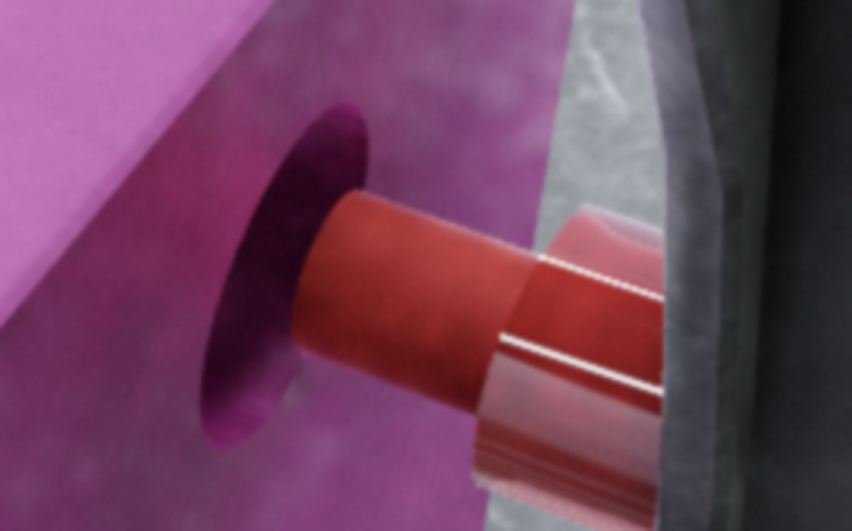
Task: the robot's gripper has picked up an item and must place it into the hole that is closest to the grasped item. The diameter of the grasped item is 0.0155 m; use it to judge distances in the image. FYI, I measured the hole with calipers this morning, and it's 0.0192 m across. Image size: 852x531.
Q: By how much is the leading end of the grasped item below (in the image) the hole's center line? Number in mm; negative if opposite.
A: -1
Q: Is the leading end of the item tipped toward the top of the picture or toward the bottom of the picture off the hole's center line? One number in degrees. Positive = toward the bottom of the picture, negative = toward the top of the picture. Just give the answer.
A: 1
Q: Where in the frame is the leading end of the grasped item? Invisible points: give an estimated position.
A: (329, 270)
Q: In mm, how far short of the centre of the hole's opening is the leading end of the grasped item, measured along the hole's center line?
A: 1 mm
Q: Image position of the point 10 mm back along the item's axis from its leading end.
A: (499, 333)
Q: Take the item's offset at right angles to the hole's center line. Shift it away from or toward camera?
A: Toward
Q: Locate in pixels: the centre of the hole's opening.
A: (285, 279)
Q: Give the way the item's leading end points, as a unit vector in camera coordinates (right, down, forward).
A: [-0.86, -0.40, 0.33]
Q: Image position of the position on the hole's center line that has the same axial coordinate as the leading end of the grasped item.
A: (302, 286)
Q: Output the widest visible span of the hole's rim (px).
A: 370
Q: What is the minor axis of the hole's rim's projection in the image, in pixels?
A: 107
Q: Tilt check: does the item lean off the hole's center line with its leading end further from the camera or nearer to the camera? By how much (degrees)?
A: 1° further
